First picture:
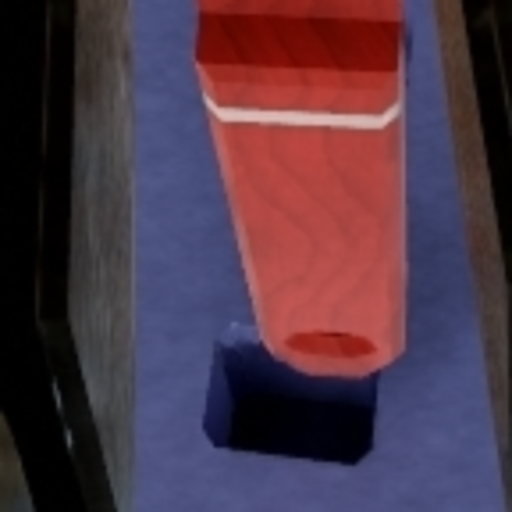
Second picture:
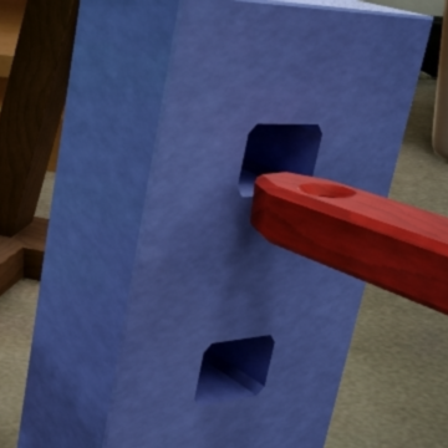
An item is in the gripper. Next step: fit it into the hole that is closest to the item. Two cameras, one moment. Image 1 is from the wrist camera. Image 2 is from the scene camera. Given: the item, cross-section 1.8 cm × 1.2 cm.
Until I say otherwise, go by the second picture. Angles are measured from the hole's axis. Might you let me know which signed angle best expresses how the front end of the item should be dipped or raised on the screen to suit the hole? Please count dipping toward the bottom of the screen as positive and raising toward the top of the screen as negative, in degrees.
-3°
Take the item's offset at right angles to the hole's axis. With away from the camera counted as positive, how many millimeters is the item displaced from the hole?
-3 mm
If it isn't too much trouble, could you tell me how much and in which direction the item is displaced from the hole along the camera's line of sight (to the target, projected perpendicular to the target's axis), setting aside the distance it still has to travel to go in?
3 mm toward the camera
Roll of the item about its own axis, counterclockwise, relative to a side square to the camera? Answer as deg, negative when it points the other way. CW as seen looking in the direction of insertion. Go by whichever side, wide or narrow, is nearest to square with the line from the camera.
19
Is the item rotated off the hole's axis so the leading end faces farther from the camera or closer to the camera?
farther
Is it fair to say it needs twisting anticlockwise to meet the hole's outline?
No
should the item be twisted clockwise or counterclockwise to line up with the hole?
clockwise
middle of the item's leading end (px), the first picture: [337, 331]
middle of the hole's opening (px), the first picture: [292, 392]
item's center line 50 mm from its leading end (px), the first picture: [322, 211]
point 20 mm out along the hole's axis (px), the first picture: [282, 342]
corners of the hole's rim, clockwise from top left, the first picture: [217, 321], [382, 341], [369, 467], [199, 445]
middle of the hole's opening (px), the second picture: [280, 160]
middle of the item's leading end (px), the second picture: [266, 198]
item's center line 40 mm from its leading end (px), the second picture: [412, 251]
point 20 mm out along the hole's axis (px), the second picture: [348, 187]
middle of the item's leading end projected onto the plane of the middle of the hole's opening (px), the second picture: [255, 194]
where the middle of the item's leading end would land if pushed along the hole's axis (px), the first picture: [338, 339]
